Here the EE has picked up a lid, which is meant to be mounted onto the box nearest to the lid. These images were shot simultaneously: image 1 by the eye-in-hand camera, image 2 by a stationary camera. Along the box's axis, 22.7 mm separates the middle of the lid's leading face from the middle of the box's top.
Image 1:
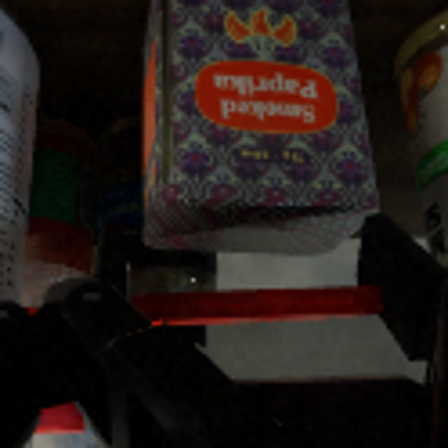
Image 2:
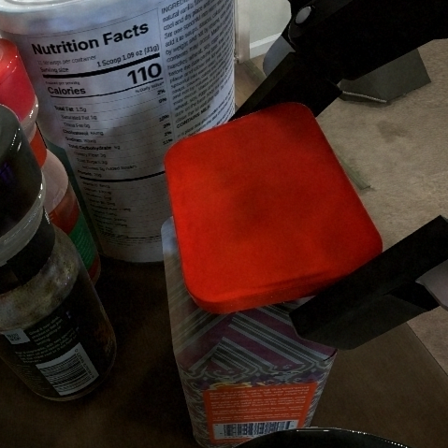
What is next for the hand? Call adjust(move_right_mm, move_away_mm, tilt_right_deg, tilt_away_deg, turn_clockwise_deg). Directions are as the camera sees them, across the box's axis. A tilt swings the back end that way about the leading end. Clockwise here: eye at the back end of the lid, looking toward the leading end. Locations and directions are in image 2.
adjust(-5.0, -7.6, 9, 6, 0)
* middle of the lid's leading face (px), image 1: [242, 296]
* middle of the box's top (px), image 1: [253, 228]
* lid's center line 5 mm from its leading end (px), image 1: [243, 314]
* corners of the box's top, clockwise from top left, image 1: [157, 194], [390, 203], [327, 255], [142, 249]
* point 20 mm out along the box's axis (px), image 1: [257, 293]
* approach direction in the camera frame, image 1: [0.01, -0.93, 0.36]
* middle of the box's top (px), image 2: [236, 275]
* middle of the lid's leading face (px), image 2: [254, 207]
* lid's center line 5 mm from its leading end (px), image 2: [252, 195]
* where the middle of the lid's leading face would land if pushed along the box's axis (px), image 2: [252, 257]
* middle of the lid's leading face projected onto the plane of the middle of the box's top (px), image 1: [237, 219]
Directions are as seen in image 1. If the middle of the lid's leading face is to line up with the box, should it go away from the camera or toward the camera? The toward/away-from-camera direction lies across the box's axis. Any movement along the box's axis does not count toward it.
away
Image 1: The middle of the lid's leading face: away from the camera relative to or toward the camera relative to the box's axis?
toward
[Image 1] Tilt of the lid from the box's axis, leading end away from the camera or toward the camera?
toward
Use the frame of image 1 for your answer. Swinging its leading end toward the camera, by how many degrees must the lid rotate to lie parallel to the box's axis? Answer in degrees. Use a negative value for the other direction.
-11
